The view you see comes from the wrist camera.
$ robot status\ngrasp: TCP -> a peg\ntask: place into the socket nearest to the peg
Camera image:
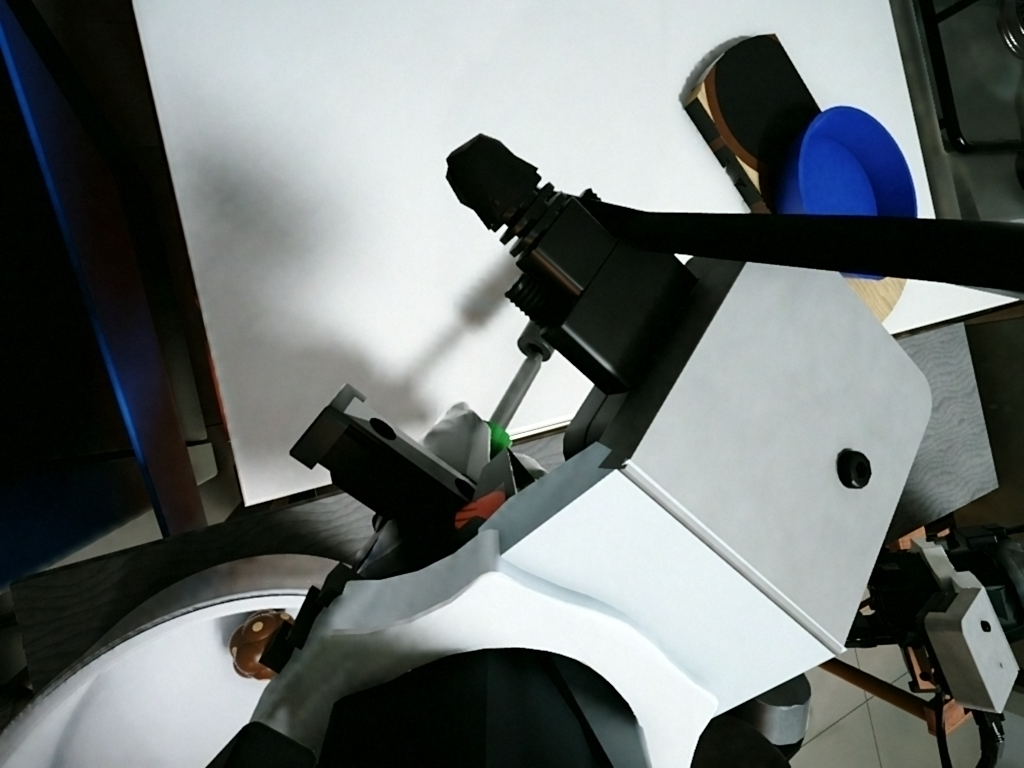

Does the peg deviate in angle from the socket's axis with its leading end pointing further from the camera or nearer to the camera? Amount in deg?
0°
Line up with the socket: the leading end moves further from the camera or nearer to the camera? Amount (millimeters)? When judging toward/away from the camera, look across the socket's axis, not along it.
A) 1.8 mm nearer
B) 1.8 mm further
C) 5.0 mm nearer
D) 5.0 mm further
B
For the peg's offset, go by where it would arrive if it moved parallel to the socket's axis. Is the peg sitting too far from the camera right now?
No
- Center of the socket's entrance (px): (533, 349)
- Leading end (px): (538, 354)
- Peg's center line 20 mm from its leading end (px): (515, 392)
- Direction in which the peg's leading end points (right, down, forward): [0.45, -0.77, 0.45]
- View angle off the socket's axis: 58°
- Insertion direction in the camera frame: [0.44, -0.77, 0.46]
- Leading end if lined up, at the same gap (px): (531, 353)
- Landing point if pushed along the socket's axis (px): (539, 350)
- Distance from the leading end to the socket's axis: 3.1 mm
